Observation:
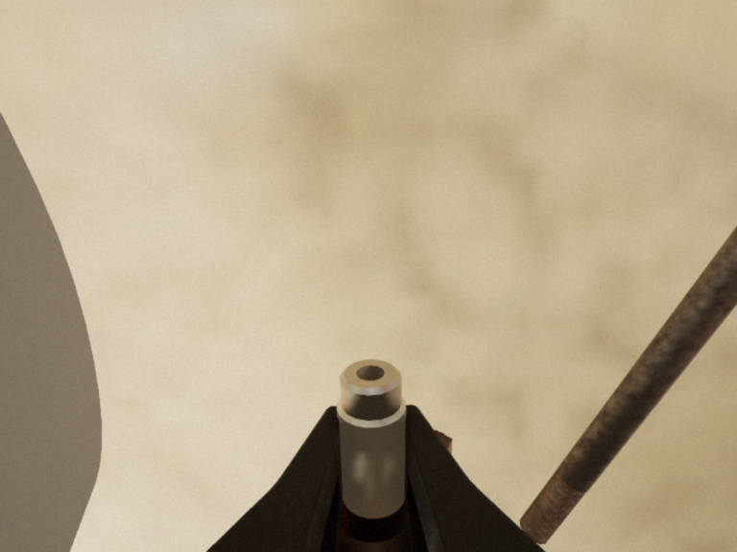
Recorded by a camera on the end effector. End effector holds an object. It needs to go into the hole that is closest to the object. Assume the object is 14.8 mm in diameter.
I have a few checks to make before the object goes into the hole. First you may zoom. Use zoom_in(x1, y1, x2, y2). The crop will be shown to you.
zoom_in(250, 312, 490, 552)
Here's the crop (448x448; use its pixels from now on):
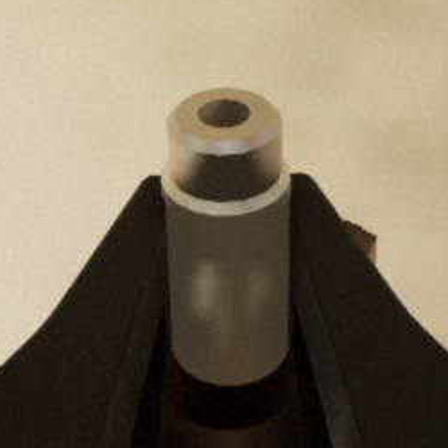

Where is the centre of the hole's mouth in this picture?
x=228, y=369

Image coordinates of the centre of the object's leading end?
x=230, y=348

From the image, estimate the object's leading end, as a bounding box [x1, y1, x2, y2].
[175, 306, 286, 395]

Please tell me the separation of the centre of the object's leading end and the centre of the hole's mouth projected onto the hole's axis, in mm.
1.2 mm

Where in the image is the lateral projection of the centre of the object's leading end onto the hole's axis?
x=227, y=361

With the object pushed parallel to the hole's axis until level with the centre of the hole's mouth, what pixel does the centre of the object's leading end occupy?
x=230, y=355

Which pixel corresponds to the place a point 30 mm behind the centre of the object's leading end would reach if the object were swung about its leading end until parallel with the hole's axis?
x=228, y=143

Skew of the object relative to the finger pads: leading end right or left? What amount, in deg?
right, 1 degree

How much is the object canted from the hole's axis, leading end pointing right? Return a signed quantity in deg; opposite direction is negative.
1

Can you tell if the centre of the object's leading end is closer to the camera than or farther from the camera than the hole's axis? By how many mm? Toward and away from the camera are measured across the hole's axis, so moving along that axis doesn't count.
farther, 2.0 mm

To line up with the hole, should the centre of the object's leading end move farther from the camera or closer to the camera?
closer
